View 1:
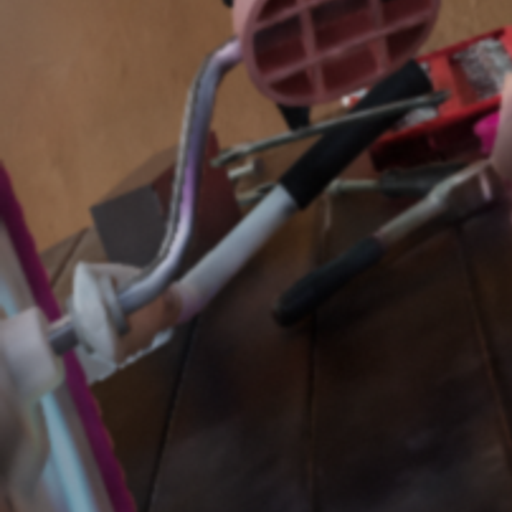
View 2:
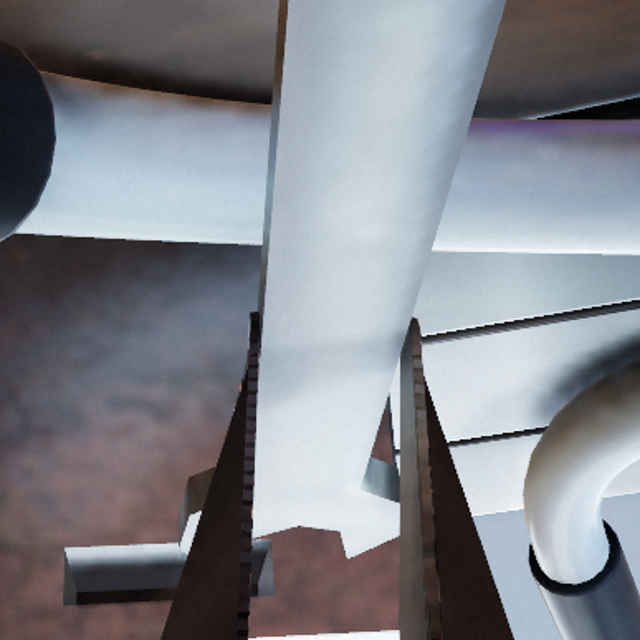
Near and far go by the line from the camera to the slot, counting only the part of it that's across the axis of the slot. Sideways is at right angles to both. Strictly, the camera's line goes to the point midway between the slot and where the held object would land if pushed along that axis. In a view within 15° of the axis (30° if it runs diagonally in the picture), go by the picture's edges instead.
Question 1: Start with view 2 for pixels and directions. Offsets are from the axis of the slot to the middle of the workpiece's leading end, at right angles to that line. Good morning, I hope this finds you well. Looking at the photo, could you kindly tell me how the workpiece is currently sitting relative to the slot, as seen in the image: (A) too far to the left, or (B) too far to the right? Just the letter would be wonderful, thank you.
B

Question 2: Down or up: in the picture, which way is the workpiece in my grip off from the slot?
down

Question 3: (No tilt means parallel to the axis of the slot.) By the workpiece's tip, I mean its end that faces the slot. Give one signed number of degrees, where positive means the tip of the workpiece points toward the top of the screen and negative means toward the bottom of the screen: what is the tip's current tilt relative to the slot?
-3

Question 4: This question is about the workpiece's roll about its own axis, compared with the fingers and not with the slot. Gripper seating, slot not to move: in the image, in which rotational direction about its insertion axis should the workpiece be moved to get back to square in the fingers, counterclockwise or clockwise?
Clockwise

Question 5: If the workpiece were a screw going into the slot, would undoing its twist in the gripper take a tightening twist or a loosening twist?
It would take a tightening twist of 5 degrees.

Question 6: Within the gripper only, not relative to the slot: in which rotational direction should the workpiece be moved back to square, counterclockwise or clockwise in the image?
Clockwise
